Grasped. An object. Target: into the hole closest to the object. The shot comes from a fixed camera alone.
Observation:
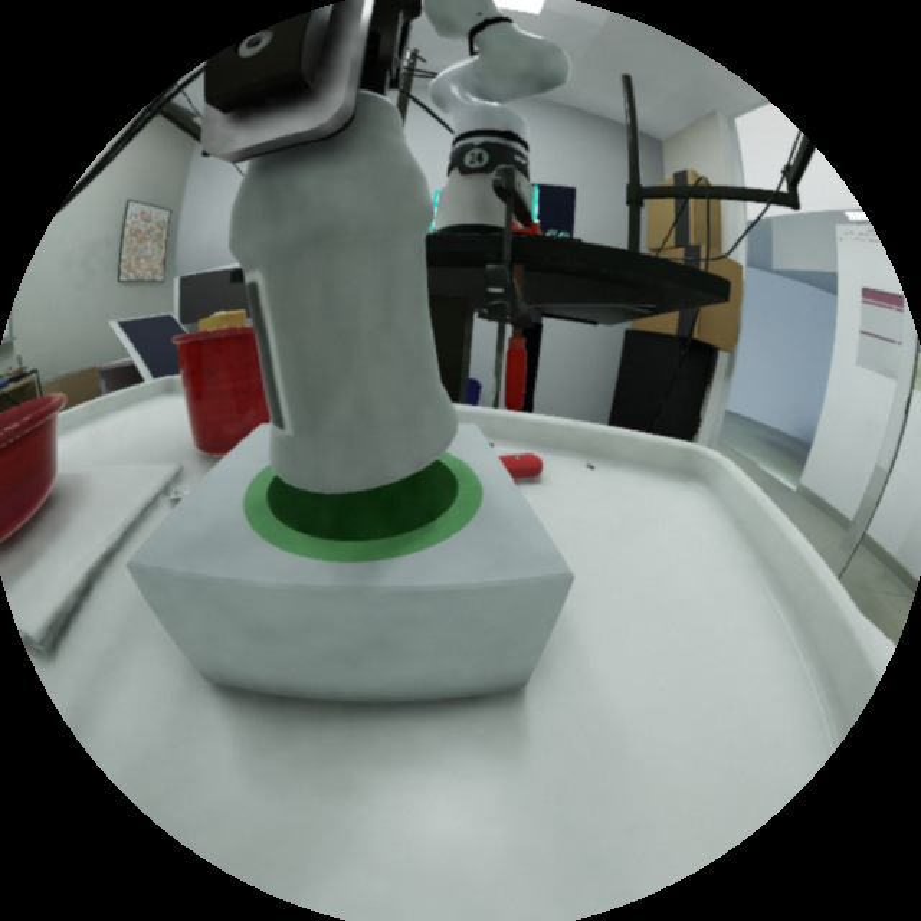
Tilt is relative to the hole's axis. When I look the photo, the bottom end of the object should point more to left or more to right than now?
left
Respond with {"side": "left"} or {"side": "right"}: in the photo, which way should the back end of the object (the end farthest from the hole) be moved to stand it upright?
{"side": "right"}
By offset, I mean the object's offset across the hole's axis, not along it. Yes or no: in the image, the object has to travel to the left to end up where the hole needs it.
Yes
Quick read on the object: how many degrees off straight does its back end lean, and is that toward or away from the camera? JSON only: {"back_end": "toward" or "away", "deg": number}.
{"back_end": "toward", "deg": 8}
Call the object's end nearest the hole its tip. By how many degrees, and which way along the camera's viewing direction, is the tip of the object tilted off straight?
8° away from the camera
